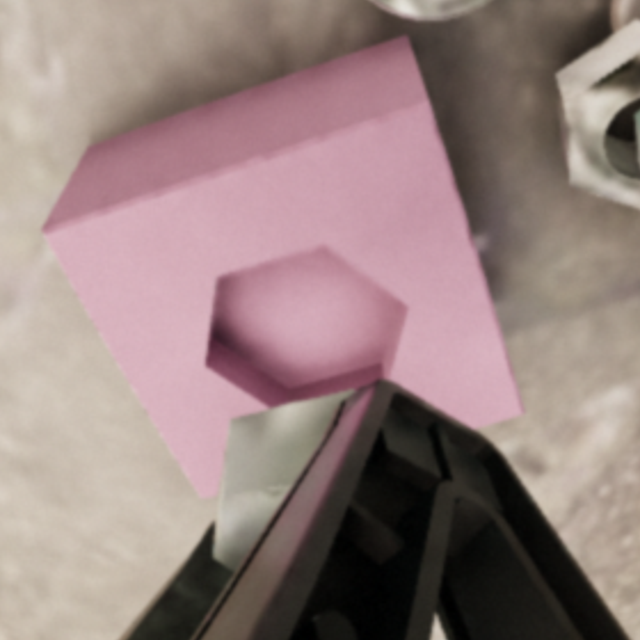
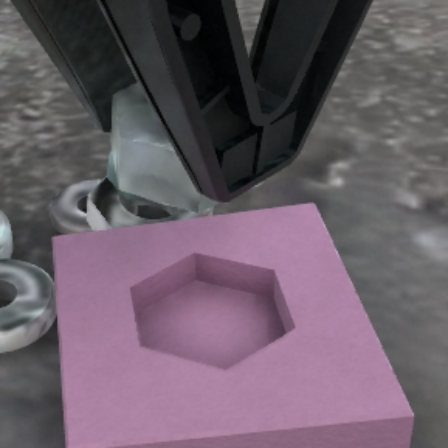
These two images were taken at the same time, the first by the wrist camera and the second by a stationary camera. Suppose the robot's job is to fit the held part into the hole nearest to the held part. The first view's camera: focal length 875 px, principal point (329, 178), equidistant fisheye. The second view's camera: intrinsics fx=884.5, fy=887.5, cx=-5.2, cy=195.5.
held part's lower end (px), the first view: (327, 463)
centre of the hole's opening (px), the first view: (304, 337)
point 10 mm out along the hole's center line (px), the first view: (303, 393)
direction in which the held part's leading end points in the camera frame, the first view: [-0.01, -0.54, 0.84]
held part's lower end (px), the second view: (183, 166)
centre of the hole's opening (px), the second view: (208, 306)
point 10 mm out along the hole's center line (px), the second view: (206, 256)
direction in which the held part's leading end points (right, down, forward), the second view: [0.06, 0.78, 0.62]
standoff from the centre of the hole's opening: 0.024 m
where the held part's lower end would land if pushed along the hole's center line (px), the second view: (191, 293)
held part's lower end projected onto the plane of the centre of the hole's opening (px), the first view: (325, 316)
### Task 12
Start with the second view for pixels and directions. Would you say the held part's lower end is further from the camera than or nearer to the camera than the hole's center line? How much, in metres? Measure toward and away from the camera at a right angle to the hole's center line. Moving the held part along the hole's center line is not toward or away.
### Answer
0.003 m further
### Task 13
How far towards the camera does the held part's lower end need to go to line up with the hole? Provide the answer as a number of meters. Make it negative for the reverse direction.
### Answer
0.003
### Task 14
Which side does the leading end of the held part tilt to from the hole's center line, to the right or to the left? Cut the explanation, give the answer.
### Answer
left
